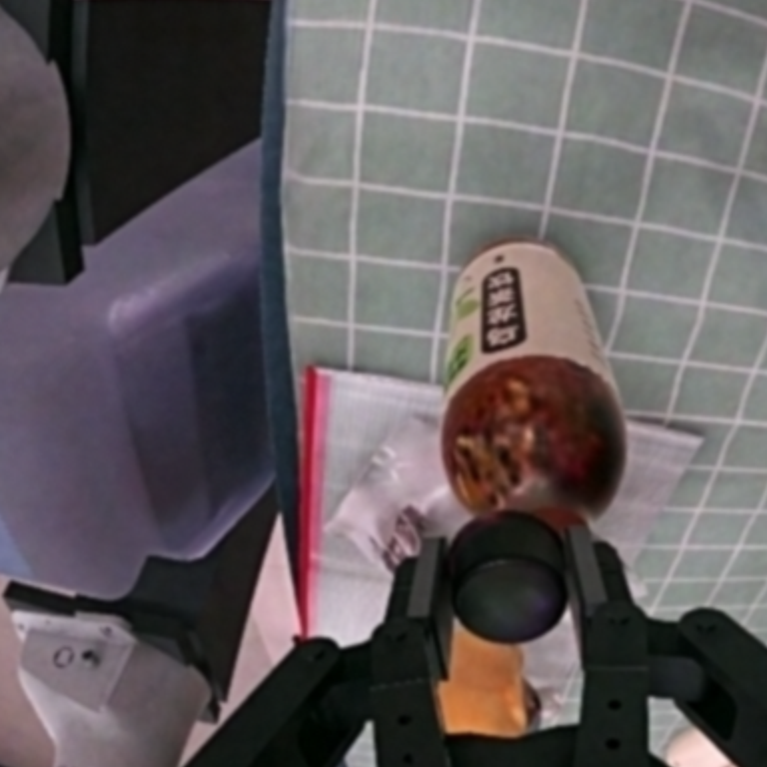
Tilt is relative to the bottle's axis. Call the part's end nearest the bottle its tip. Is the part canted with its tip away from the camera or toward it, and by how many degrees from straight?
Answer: Tip away from the camera, 14°
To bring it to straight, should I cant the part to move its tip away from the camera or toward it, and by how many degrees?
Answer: Tip toward the camera, 14°
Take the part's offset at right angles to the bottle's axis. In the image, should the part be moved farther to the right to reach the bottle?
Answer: Yes
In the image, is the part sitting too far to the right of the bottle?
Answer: No
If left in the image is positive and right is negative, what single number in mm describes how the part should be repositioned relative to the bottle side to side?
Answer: -11.5 mm
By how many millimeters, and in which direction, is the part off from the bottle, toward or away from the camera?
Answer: 1.6 mm away from the camera
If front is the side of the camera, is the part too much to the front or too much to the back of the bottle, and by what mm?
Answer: Too much to the back, 1.6 mm.
